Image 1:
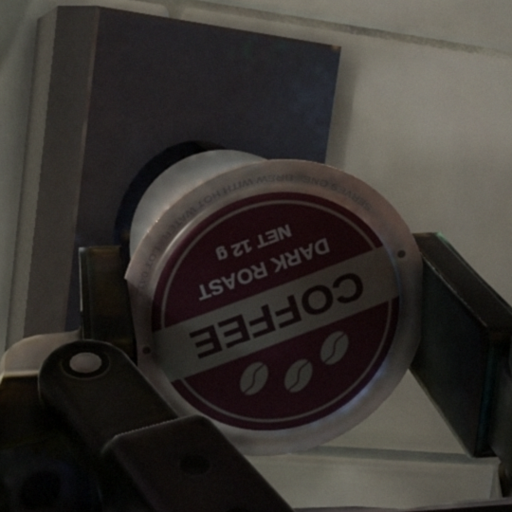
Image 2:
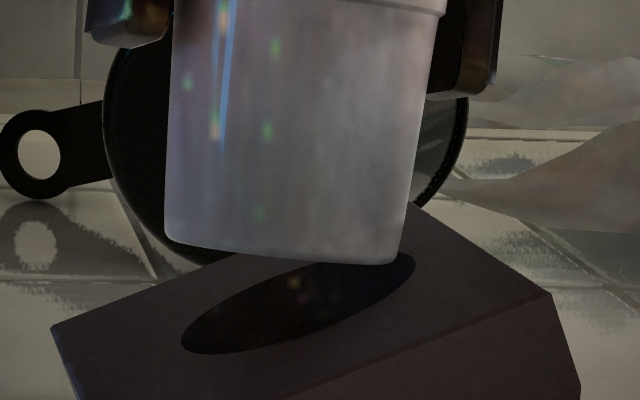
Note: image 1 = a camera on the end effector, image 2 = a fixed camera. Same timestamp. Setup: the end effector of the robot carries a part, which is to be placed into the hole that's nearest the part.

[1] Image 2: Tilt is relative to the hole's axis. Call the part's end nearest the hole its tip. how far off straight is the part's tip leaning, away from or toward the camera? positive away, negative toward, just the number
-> -10°
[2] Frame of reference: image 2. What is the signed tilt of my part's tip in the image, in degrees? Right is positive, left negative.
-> -26°
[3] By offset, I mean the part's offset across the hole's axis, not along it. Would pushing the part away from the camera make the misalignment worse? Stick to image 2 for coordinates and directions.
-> No
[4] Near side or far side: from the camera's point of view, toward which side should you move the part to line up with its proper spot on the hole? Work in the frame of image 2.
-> Far side
